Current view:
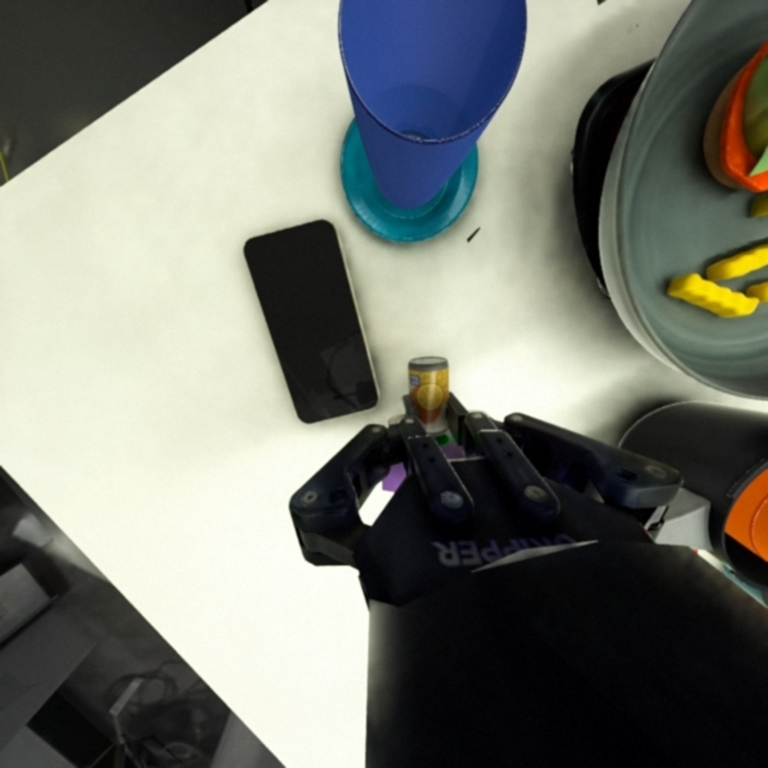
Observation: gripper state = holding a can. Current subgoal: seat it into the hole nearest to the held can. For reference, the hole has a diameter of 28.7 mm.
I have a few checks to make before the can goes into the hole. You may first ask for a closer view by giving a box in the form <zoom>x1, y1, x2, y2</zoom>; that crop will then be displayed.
<zoom>380, 330, 520, 470</zoom>
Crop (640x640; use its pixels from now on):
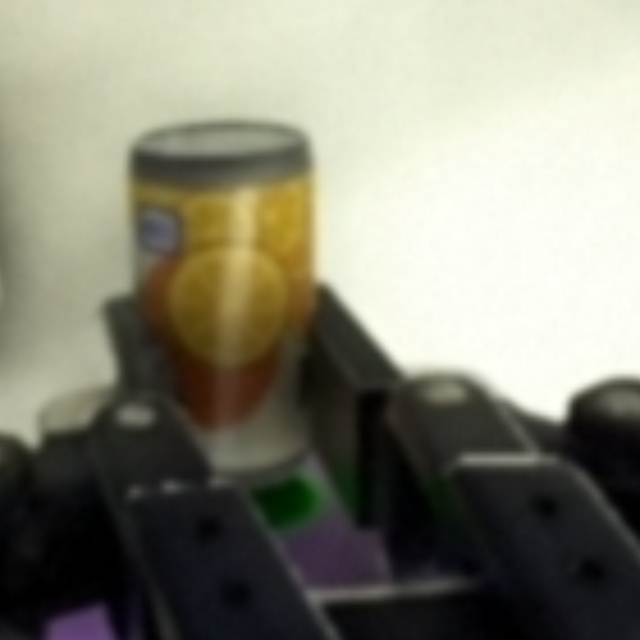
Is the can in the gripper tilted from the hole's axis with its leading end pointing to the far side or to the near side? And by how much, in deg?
Far side, 7 degrees
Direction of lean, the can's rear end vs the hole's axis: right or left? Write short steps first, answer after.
Leading end at (225, 449)
50 mm back along its center line: (219, 143)
If it were straight, that would be at (242, 138)
The difference has a component of 22.0 px left
At about 6.81 px/mm, that's 22.0 / 6.81 = 3.2 mm
Its rear end leans asin(3.2 / 50) = 4° that way, so its leading end points right
Final answer: Left
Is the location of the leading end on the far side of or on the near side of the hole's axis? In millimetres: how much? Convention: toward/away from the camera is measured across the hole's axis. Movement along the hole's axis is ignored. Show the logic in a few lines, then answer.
Leading end at (225, 449), hole at (222, 487)
Gap along the axis ≈ 6.6 mm
Pushed straight in, it lands at (223, 488)
Its miss has a component of 0.3 px to the near side
Scale that way ≈ 2.47 px/mm
Offset = 0.3 / 2.47 = 0.1 mm
Final answer: Near side, 0.1 mm
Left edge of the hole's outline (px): (134, 479)
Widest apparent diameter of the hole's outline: 180 px
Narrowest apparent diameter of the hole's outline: 71 px
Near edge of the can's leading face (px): (224, 492)
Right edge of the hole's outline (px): (314, 496)
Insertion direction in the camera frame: [-0.01, 0.98, 0.18]
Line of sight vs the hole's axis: 67 degrees
